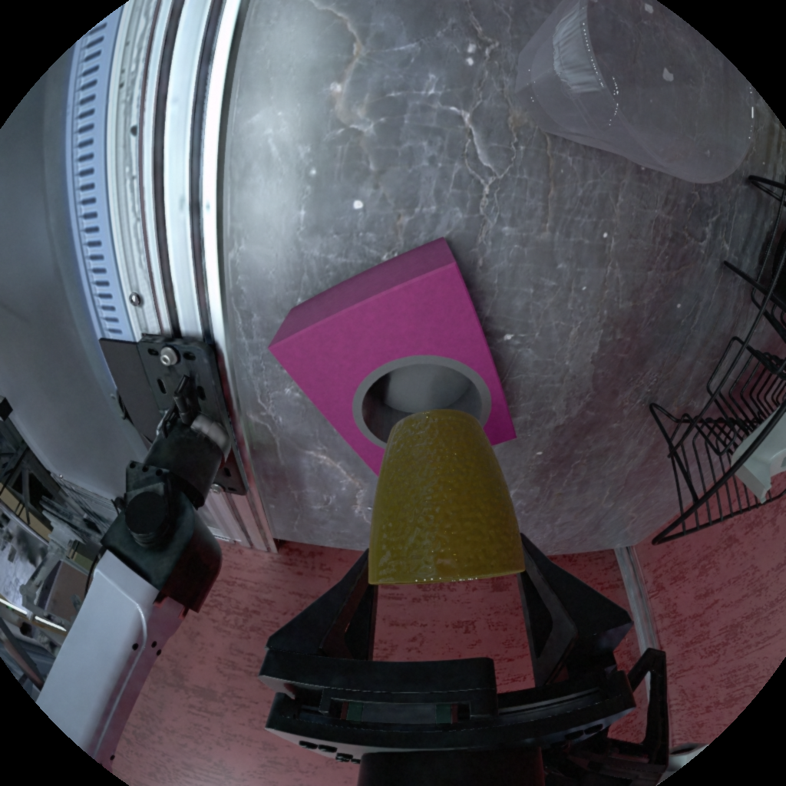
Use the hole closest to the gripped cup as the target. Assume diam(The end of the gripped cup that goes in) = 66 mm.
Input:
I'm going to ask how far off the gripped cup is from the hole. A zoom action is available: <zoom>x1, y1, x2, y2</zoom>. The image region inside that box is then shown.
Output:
<zoom>260, 260, 570, 570</zoom>
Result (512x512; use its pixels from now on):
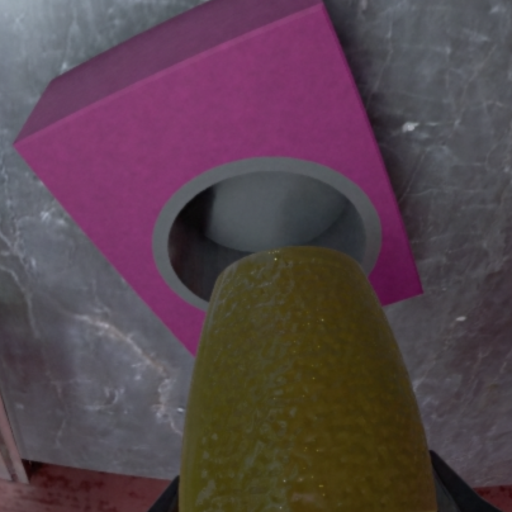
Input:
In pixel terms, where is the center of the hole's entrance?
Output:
[267, 252]
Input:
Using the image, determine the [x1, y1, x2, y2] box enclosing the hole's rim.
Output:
[167, 171, 366, 314]
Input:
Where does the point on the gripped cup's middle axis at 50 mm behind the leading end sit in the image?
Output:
[302, 431]
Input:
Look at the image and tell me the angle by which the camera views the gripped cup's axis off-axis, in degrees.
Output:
63°
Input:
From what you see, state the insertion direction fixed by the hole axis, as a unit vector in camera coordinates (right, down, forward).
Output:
[0.02, -0.66, 0.75]
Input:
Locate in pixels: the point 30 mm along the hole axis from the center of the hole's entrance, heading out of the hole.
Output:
[271, 319]
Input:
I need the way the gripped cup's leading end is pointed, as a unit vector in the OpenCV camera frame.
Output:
[-0.02, -0.82, 0.57]
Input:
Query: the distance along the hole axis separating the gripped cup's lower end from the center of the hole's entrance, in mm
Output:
14.9 mm
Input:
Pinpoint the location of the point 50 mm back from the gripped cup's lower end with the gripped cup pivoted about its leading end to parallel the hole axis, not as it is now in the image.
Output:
[300, 417]
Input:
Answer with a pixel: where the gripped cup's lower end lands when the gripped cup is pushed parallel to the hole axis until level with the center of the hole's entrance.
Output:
[286, 251]
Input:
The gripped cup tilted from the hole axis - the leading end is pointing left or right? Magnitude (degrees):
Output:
left, 1°
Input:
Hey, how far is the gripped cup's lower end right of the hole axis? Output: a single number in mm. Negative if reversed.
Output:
6.6
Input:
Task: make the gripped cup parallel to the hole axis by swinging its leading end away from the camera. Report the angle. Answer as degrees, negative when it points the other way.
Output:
15
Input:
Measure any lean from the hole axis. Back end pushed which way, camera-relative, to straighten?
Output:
Toward the camera.
